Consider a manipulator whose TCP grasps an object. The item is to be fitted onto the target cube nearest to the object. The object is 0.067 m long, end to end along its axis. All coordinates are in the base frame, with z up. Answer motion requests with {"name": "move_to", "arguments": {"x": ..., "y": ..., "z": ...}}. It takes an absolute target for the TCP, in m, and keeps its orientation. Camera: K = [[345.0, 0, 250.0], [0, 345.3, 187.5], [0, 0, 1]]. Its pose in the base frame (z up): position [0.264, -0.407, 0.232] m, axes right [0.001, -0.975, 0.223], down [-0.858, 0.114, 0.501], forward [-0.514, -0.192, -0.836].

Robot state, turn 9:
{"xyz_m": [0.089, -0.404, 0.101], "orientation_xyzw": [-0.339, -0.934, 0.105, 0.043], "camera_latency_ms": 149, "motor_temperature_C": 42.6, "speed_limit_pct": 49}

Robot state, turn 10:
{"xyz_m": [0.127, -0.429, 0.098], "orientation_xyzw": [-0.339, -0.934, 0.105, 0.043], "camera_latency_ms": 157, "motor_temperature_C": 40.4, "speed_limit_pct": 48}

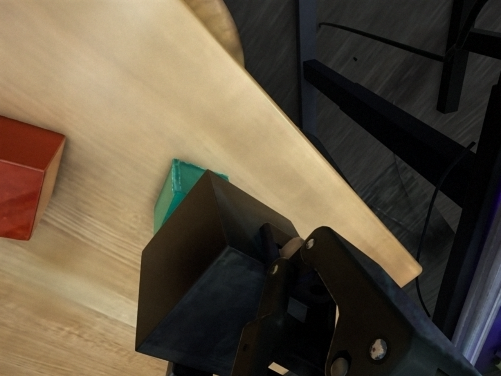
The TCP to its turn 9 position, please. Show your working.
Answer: Now at [0.127, -0.429, 0.098]
Move by [-0.038, 0.025, 0.003]
x: 0.127 - 0.038 = 0.089
y: -0.429 + 0.025 = -0.404
z: 0.098 + 0.003 = 0.101
Final answer: {"name": "move_to", "arguments": {"x": 0.089, "y": -0.404, "z": 0.101}}
